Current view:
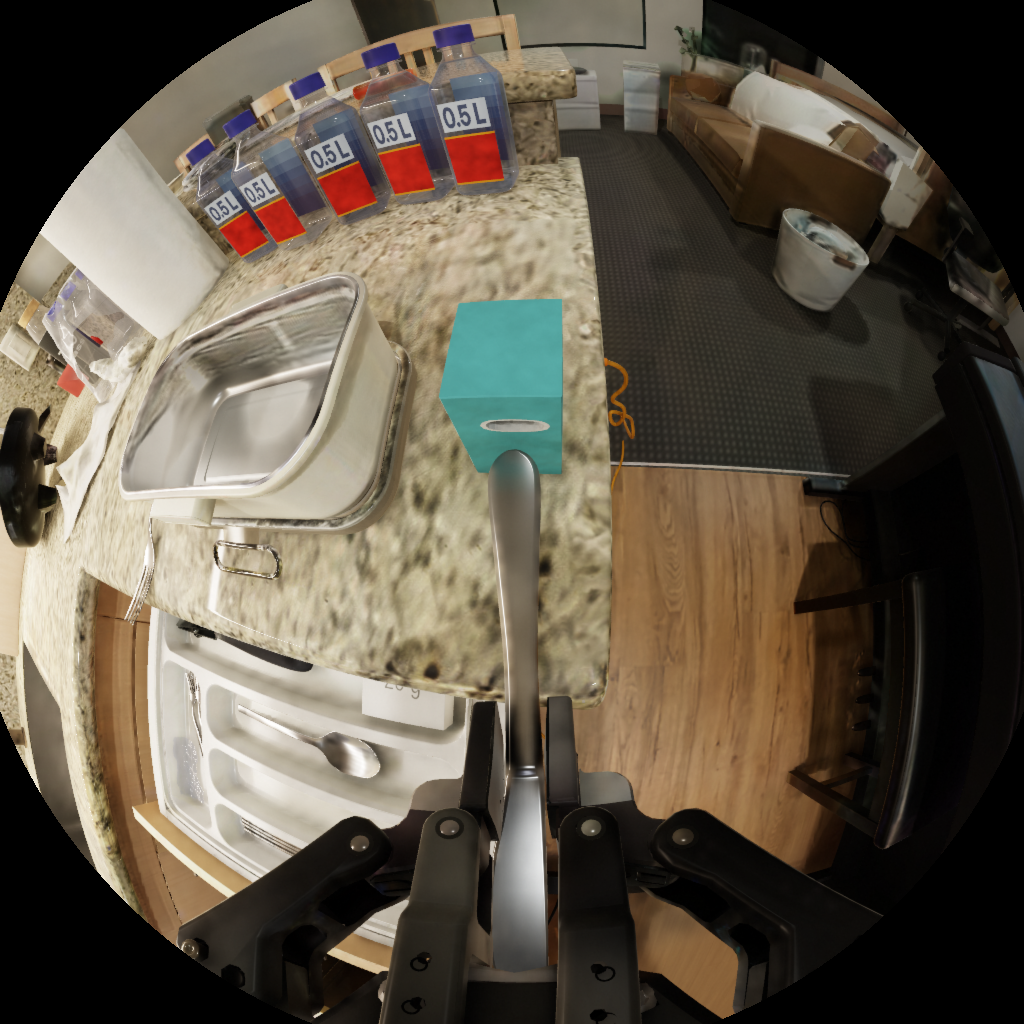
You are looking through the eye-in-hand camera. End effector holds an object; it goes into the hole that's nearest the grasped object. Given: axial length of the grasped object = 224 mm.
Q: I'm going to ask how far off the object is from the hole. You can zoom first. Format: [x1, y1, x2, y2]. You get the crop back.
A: [390, 370, 650, 630]
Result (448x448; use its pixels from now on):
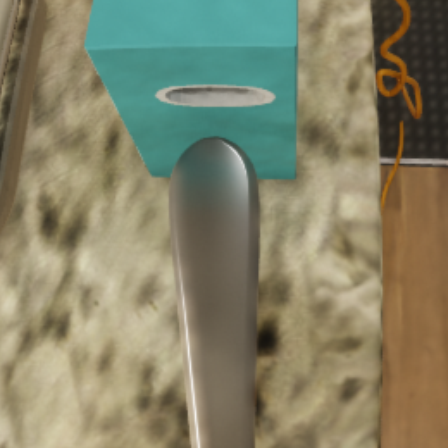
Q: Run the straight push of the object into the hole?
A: Not yet. Swing the object's rear end 5.0° left and 8.6° farther from the camera, pivoting on its leading end. Shift the object 8.7 mm closer to the camera. Then guide it straight in.
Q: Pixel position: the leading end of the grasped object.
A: (211, 138)
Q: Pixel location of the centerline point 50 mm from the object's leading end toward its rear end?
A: (218, 360)
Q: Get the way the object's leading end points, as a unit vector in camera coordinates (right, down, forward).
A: [-0.02, -0.91, 0.42]
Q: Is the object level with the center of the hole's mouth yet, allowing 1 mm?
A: no
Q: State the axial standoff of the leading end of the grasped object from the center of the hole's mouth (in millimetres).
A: 5.8 mm
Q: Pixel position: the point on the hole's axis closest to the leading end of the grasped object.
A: (213, 120)
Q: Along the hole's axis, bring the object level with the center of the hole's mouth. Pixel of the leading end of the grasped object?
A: (213, 115)
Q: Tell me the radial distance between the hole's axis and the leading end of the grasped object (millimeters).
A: 8.7 mm
